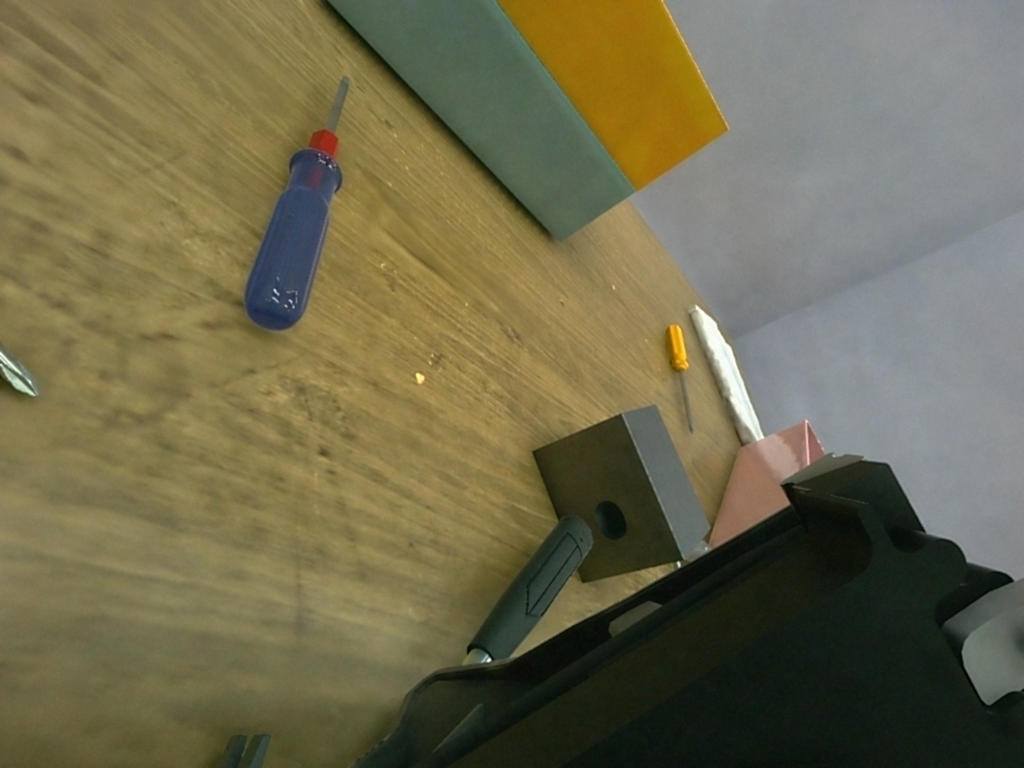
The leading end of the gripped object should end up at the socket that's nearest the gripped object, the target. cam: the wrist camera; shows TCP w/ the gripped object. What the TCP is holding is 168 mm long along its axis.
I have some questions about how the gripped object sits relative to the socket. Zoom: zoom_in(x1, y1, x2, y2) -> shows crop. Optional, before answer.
zoom_in(480, 470, 650, 640)
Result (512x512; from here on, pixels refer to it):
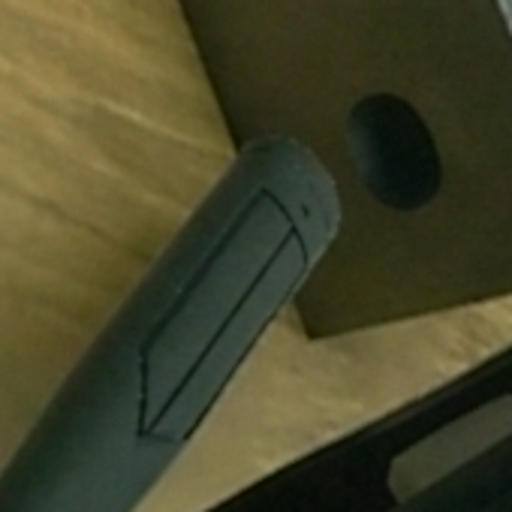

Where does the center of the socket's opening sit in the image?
(392, 151)

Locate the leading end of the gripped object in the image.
(293, 184)

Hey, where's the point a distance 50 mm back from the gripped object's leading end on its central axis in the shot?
(142, 384)

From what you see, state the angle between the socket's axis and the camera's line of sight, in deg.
28 deg

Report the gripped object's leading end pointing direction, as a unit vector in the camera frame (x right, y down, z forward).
[0.49, -0.25, 0.84]

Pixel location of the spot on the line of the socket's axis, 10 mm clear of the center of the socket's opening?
(368, 168)

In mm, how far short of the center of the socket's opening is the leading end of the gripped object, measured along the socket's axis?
22.9 mm

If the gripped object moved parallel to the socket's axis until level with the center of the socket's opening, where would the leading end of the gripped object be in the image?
(354, 145)

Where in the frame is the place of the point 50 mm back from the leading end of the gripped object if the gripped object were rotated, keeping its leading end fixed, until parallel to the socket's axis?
(116, 300)

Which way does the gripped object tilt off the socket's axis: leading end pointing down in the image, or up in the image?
Up

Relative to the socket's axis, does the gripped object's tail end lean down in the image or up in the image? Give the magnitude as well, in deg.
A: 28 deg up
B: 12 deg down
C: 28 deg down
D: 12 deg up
B

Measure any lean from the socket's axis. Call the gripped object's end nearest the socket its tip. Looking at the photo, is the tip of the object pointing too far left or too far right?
It's pointing too far left.

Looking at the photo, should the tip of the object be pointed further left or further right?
It should be pointed further right.
